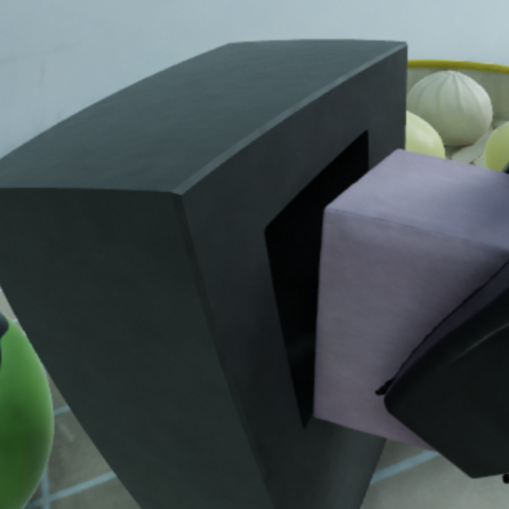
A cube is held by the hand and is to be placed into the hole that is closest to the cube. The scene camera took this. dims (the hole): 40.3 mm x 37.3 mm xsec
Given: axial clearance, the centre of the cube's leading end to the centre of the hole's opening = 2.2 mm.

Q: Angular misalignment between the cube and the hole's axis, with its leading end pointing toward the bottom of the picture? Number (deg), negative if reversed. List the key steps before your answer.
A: Leading end at [352, 275]
10 mm back along its center line: [407, 287]
If it were straight, that would be at [407, 284]
The difference has a component of 2.9 px toward the bottom of the picture
At about 5.87 px/mm, that's 2.9 / 5.87 = 0.5 mm
Its tail end leans asin(0.5 / 10) = 3° that way, so its leading end points toward the top of the picture
Answer: -3
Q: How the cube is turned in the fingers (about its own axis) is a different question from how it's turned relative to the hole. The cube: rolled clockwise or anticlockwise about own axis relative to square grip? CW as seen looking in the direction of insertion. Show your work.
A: Across its leading end, its midline runs from [346, 361] to [361, 170]
Square in the fingers, that would run from [348, 356] to [358, 173]
So it's rolled about 5° clockwise
Answer: Clockwise
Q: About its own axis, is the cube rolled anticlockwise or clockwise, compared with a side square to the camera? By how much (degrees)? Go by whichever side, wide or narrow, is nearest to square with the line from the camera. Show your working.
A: Across its leading end, its midline runs from [346, 361] to [361, 170]
Square to the camera, that would run from [328, 380] to [378, 170]
So it's rolled about 30° anticlockwise
Answer: Anticlockwise, 30°
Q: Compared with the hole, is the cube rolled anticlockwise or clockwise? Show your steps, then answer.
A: Across its leading end, its midline runs from [346, 361] to [361, 170]
Matched to the hole, that would run from [350, 352] to [355, 176]
So it's rolled about 8° clockwise
Answer: Clockwise
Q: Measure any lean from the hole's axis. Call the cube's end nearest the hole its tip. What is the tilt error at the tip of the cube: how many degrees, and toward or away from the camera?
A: 3° toward the camera
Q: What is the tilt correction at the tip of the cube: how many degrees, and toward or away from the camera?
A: 3° away from the camera
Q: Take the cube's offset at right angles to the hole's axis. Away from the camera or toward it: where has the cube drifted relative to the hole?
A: Away from it
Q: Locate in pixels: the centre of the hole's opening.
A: [333, 276]
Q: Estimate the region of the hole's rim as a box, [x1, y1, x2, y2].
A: [263, 127, 372, 433]
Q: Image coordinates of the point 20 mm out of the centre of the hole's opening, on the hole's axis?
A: [449, 297]
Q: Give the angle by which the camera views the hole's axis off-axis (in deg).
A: 69°
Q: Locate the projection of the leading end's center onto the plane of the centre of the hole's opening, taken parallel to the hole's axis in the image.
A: [340, 273]
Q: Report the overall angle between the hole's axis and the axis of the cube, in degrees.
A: 4°
